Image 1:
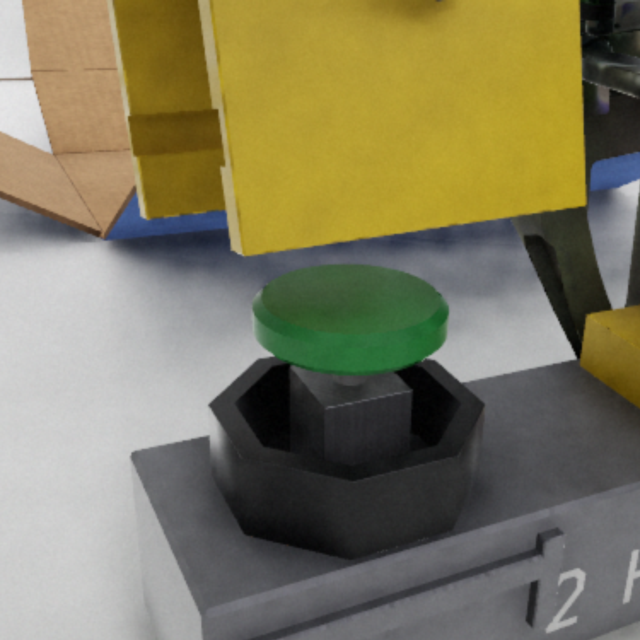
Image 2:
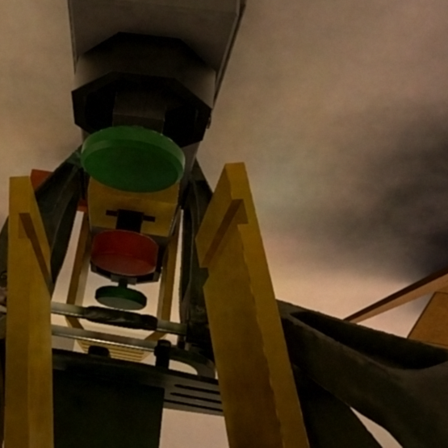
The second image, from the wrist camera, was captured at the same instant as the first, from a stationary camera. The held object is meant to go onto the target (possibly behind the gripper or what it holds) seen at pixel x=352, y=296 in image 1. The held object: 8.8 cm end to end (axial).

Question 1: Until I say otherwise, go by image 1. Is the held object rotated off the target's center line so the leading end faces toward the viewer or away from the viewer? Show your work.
If it were straight, the held object would be seen about 72° from end-on
It's seen about 83° from end-on
Its tail end leans 83 - 72 = 11° away from the viewer, so its leading end points toward the viewer
Final answer: Toward
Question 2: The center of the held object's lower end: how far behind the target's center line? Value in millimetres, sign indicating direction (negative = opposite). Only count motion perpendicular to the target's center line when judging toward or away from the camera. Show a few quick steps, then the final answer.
Image 1: leading end at (343, 212), target at (352, 296)
Image 2: leading end at (124, 211), target at (130, 171)
Let g be the gap along the axis, d the offset away from image 1's camera, and s the offset to the right in image 1
s ≈ -1.7 mm
In image 1 it looks 13.0 mm out along the axis: 0.92 g + 0.39 d = 13.0
In image 2 it looks 0.1 mm across the axis (right is positive): 0.93 d - 0.37 s = 0.1
Solving: g = 14.4 mm, d = -0.6 mm
Final answer: -0.6
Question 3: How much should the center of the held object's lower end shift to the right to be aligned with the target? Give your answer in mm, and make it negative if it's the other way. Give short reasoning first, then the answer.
Leading end at (343, 212), target at (352, 296)
Gap along the axis ≈ 14.4 mm
Pushed straight on, it lands at (341, 297)
Its miss has a component of 10.3 px to the left
Scale that way ≈ 6.18 px/mm
Offset = 10.3 / 6.18 = 1.7 mm
Final answer: 1.7
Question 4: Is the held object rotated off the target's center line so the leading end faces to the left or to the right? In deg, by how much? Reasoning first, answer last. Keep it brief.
Leading end at (343, 212)
20 mm back along its center line: (329, 79)
If it were straight, that would be at (345, 81)
The difference has a component of 16.2 px to the left
At about 6.8 px/mm, that's 16.2 / 6.8 = 2.4 mm
Its tail end leans asin(2.4 / 20) = 7° that way, so its leading end points to the right
Final answer: Right, 7°
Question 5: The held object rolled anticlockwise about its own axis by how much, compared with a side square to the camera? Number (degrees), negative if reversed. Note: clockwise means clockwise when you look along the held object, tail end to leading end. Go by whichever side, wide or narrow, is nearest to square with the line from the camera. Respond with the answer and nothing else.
22
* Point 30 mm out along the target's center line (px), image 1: (356, 111)
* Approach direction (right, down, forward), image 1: [-0.07, 0.90, 0.43]
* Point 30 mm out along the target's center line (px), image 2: (115, 264)
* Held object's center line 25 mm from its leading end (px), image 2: (132, 295)
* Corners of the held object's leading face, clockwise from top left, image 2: (9, 176), (244, 161), (209, 237), (34, 249)
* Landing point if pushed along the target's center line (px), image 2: (131, 168)
